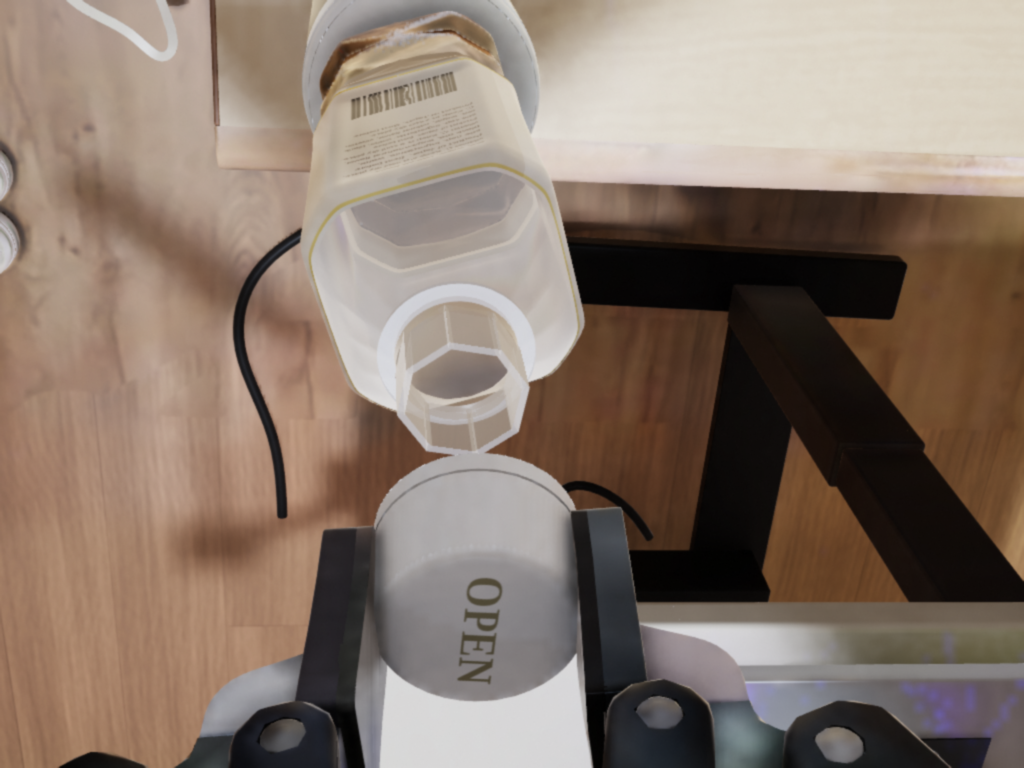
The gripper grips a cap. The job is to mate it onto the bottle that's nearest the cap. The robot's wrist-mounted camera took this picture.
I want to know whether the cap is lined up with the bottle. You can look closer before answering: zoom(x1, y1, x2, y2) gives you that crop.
zoom(140, 120, 710, 690)
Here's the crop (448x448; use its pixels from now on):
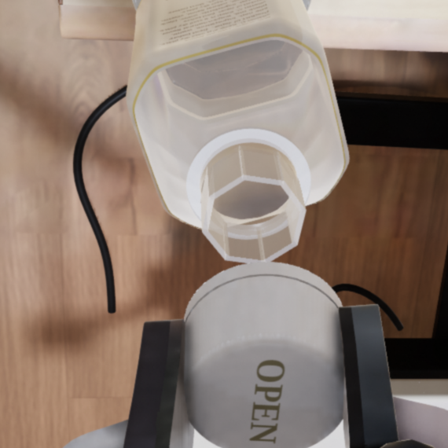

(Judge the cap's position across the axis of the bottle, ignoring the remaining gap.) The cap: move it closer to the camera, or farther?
Farther

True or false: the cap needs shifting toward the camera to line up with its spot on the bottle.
False

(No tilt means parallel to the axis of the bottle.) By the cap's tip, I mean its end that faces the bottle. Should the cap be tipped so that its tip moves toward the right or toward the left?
Its tip should move toward the left.

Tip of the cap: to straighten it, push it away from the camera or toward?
Away

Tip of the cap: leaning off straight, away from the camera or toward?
Toward

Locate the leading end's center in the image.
[264, 325]

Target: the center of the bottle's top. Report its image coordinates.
[253, 221]

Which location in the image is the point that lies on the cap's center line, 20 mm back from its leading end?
[266, 399]

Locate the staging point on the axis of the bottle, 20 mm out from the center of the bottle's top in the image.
[259, 264]

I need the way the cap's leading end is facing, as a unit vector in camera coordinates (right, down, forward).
[-0.04, -0.55, 0.84]

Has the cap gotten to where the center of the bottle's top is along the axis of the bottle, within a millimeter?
no

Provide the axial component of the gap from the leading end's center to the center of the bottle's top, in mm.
53.3 mm

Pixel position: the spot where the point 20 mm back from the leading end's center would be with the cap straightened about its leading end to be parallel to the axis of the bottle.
[273, 391]

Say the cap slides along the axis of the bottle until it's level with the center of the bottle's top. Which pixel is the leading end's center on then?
[247, 197]

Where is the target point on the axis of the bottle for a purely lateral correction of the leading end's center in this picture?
[271, 352]
